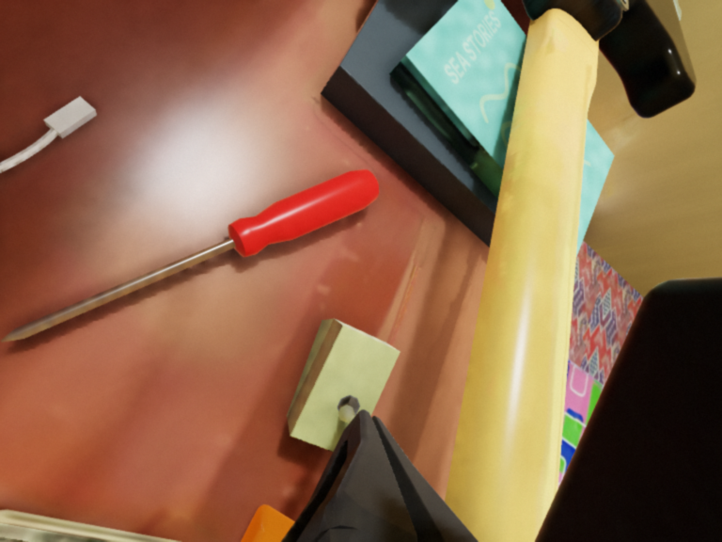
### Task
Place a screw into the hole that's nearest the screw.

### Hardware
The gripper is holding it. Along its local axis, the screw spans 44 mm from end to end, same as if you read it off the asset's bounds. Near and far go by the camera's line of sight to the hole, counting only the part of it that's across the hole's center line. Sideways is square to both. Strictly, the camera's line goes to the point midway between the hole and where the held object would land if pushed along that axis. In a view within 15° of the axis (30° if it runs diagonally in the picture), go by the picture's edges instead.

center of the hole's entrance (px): [348, 406]
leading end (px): [345, 412]
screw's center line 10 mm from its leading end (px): [350, 418]
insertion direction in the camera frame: [-0.25, -0.02, 0.97]
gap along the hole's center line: 1 mm
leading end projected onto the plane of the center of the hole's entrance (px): [345, 412]

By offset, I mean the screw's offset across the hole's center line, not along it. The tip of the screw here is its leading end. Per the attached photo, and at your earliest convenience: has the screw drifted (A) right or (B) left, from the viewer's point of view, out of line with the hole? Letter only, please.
B

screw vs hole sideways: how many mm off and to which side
3 mm, left

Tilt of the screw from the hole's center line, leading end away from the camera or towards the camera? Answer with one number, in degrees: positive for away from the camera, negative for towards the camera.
7

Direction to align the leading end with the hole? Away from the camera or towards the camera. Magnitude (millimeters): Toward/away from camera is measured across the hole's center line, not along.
towards, 2 mm

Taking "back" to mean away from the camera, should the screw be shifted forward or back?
forward
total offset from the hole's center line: 3 mm
